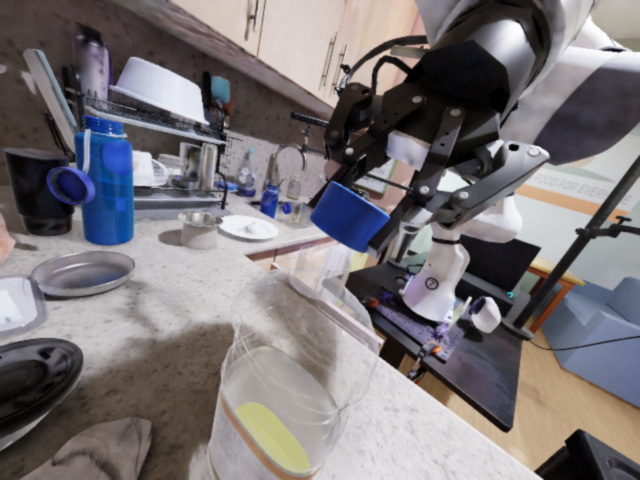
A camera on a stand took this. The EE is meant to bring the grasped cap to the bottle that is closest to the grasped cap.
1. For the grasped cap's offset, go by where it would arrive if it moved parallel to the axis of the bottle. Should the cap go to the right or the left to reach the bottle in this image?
The left
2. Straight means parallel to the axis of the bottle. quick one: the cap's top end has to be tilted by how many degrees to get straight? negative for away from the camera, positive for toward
+8°
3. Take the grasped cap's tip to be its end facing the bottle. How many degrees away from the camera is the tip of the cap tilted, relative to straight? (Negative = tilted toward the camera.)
-8°
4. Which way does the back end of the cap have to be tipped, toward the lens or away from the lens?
Toward the lens
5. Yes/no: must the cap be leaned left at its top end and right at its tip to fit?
yes
